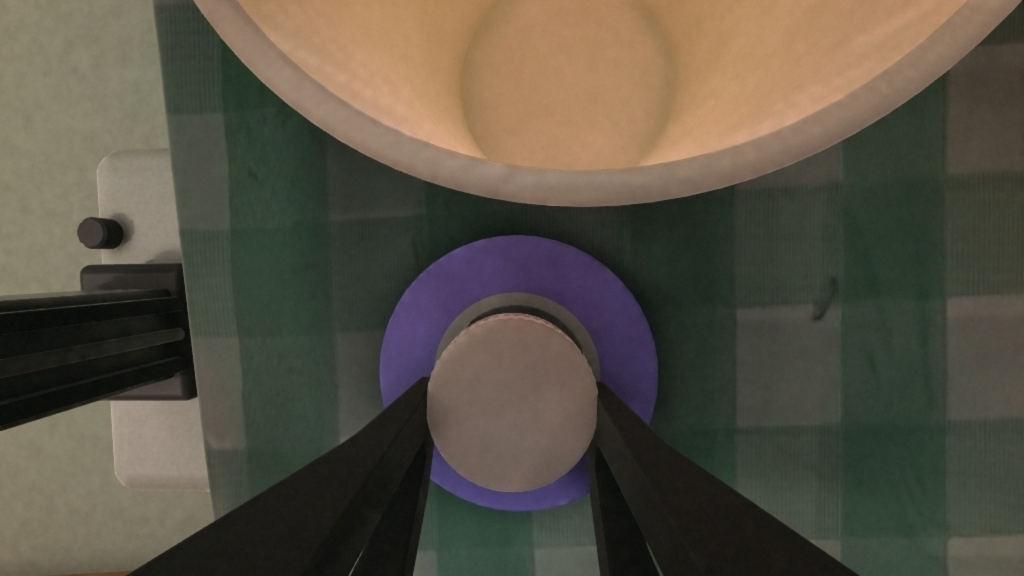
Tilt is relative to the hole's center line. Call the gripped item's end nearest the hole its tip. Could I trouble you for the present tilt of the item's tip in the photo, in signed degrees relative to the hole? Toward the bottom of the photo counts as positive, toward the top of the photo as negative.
+4°
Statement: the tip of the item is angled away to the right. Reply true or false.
false
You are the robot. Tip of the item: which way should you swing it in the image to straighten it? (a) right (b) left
a
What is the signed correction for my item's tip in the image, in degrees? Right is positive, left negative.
4°
